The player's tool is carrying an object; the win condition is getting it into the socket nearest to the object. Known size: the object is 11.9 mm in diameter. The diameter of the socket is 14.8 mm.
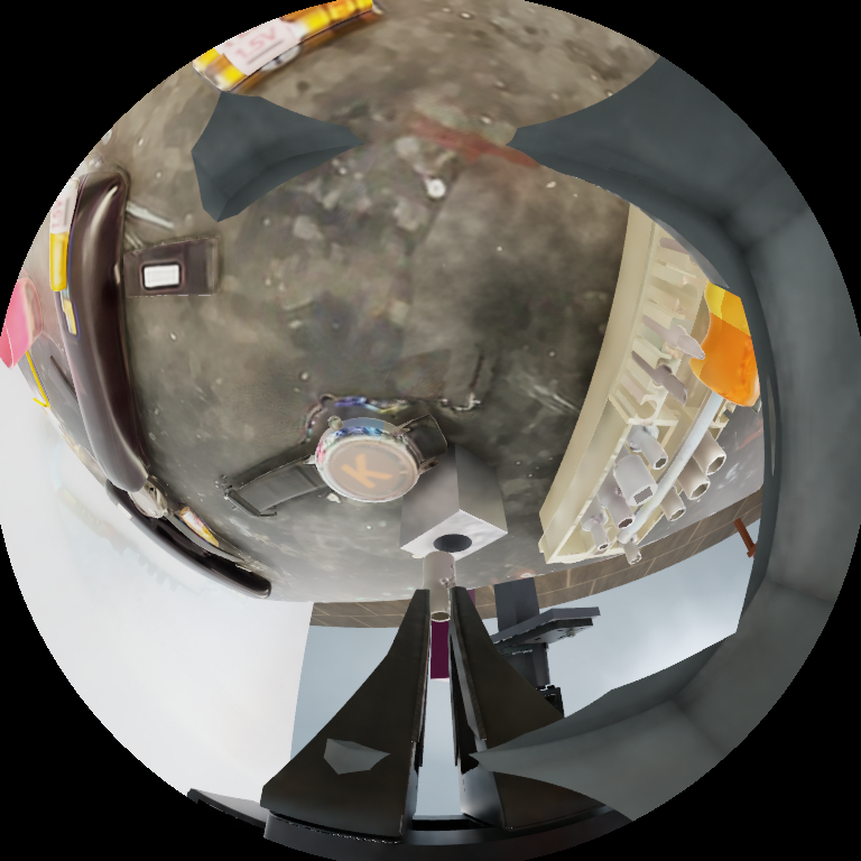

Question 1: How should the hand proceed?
Tilt the object's rear end 13 deg away from the camera, pivoting on its leading end. Move the object 5.3 mm right and 3.1 mm toward the camera. Then slide it straight in.
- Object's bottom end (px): (439, 560)
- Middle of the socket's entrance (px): (452, 543)
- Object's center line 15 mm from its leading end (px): (439, 592)
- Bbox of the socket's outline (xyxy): [433, 533, 472, 552]
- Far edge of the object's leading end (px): (439, 569)
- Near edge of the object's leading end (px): (438, 549)
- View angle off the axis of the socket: 61 deg
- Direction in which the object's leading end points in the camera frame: [0.01, -0.44, 0.90]
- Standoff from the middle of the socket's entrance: 5.4 mm
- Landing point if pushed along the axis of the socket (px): (438, 547)
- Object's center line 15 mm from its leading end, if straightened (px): (439, 596)
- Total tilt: 13 deg
